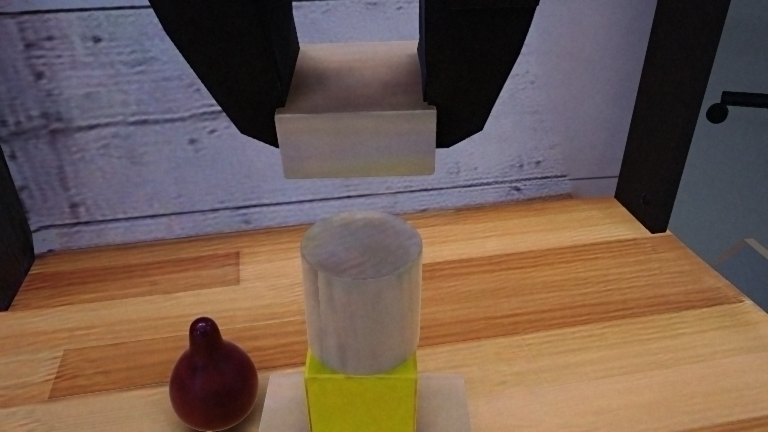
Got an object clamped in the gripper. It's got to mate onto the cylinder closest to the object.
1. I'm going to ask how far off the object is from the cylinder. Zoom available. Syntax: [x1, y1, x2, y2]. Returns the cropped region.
[170, 0, 520, 350]
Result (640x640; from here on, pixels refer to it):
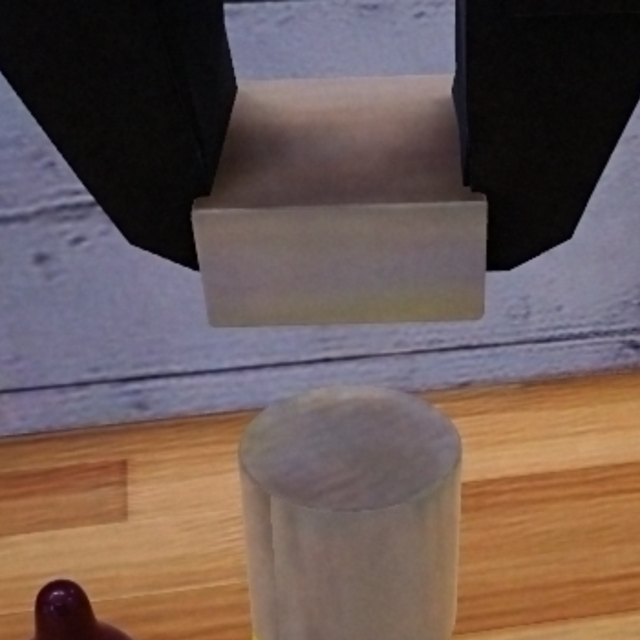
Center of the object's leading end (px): [349, 250]
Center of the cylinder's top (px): [349, 440]
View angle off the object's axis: 57°
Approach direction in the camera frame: [0.00, 0.85, 0.52]
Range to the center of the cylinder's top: 15.0 cm
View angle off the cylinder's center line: 56°
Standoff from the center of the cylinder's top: 28 mm
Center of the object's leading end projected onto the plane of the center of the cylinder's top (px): [353, 449]
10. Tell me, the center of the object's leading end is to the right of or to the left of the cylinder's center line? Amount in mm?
0 mm
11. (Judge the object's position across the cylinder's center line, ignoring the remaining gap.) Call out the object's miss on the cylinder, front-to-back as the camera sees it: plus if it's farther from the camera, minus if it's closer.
-2 mm
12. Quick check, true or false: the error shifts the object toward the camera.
True
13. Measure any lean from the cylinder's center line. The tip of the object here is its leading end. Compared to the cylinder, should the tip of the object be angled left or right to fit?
Left.
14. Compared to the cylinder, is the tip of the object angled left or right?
Right.
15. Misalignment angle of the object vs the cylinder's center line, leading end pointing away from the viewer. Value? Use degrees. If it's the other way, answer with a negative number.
+8
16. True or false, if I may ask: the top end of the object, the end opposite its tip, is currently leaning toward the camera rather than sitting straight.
True
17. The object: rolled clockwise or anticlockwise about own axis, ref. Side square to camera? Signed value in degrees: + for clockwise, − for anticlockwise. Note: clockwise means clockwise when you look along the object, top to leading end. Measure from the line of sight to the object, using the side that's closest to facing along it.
+3
